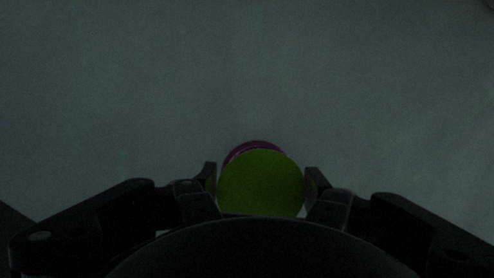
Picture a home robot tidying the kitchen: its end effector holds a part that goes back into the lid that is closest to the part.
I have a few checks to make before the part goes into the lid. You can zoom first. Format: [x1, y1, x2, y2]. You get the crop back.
[230, 120, 350, 240]
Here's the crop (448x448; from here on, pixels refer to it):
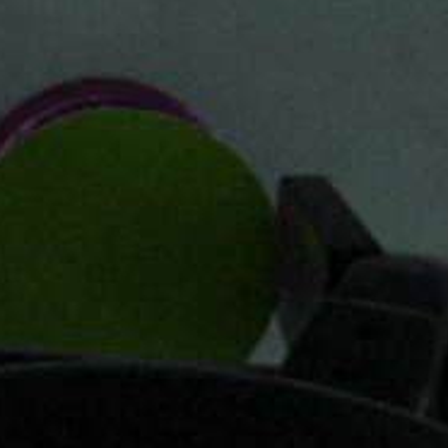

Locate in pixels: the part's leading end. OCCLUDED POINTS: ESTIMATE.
(103, 203)

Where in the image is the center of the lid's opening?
(98, 205)

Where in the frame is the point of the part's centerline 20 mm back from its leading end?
(103, 230)

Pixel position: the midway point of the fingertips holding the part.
(113, 223)

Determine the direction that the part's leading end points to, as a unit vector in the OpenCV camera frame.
[0.04, -0.10, 0.99]

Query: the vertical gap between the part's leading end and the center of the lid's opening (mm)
7.7

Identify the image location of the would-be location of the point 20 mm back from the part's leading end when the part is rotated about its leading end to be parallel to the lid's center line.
(105, 237)

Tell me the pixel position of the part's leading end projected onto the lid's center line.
(99, 217)

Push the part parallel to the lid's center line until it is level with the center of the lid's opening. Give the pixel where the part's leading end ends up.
(102, 191)

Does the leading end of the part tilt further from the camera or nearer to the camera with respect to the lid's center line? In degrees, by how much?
4° further

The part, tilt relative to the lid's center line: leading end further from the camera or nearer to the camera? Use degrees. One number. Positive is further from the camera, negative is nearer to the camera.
4

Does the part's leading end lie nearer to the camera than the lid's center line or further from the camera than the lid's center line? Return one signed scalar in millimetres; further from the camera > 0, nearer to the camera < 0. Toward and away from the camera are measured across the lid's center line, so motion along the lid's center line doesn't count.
-2.7

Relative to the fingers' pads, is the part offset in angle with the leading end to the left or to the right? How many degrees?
0°

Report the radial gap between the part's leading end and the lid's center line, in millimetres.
2.9
